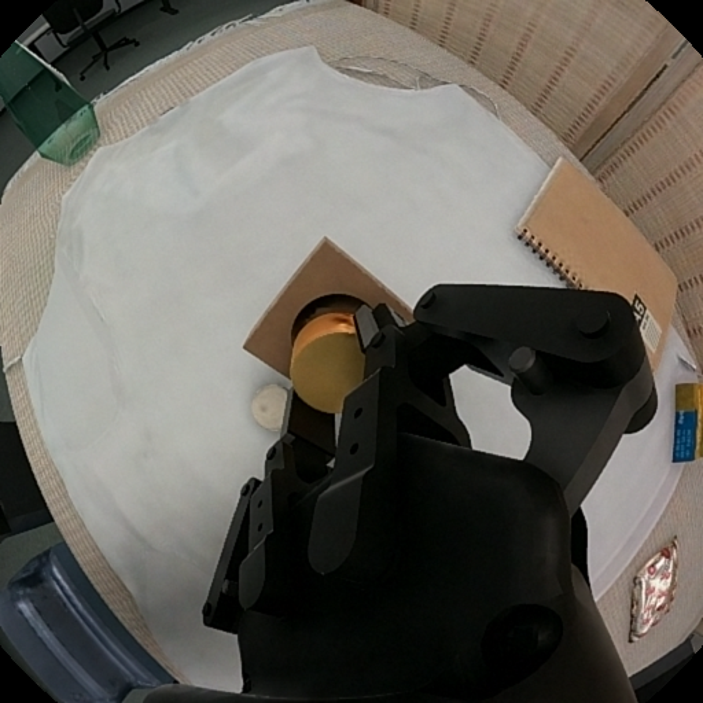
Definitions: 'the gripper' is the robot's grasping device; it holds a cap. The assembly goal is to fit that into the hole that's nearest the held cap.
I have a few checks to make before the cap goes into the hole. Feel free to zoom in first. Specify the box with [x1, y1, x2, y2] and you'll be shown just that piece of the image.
[200, 240, 420, 460]
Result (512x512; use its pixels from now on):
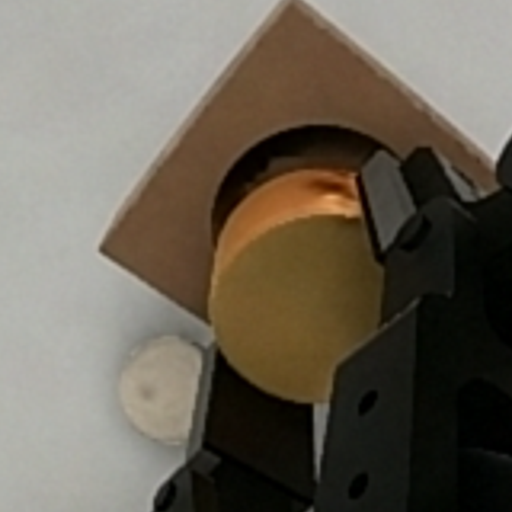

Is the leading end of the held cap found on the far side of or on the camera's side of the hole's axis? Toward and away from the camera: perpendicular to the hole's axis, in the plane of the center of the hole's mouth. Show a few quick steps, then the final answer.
Leading end at [320, 267], hole at [318, 228]
Gap along the axis ≈ 2.1 mm
Pushed straight in, it lands at [319, 262]
Its miss has a component of 33.9 px away from the camera
Scale that way ≈ 4.66 px/mm
Offset = 33.9 / 4.66 = 7.3 mm
=> Far side

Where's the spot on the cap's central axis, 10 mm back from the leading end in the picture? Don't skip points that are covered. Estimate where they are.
[322, 291]

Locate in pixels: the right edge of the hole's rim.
[424, 216]

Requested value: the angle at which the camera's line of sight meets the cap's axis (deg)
27

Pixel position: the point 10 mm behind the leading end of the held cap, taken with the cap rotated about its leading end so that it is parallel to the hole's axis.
[322, 291]
